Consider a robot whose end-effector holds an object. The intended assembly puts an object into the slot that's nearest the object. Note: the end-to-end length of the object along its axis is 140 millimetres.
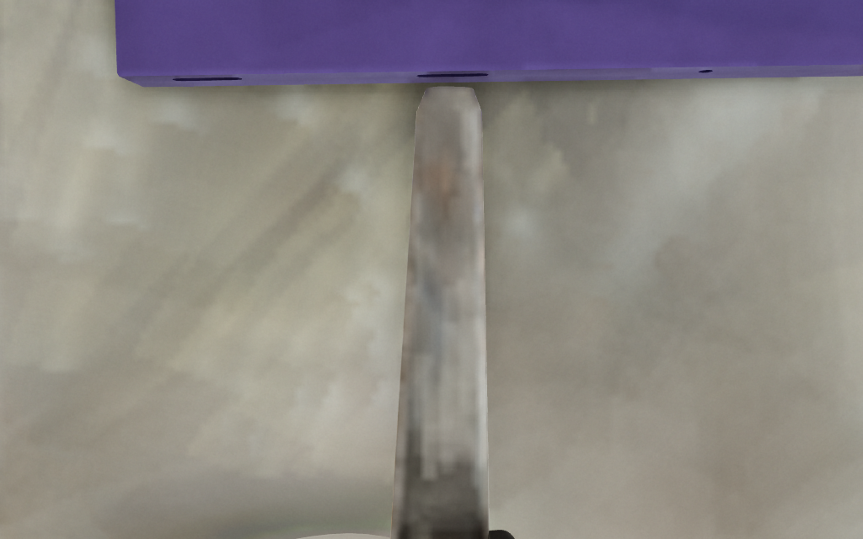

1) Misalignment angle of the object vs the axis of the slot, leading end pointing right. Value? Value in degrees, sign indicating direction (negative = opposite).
1

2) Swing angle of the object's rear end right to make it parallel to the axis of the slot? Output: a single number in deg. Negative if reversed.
1

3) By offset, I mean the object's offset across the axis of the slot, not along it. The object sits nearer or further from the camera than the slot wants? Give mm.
Nearer, 1.7 mm.

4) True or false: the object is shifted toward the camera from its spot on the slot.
True

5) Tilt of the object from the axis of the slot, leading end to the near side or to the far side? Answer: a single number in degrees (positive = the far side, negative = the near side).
11

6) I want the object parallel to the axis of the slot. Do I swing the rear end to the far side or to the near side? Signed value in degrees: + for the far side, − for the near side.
11

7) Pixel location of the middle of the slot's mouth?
(452, 75)

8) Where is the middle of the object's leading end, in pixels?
(449, 87)

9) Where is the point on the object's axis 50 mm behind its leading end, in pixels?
(443, 388)

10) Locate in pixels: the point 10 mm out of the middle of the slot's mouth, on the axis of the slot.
(452, 134)

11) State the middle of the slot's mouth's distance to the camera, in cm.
12.6 cm

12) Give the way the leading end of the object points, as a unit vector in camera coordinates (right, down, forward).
[0.02, -0.99, 0.13]

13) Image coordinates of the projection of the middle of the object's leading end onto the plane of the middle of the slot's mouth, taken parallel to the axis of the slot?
(449, 73)

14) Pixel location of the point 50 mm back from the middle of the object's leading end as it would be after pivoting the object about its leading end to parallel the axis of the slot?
(450, 381)
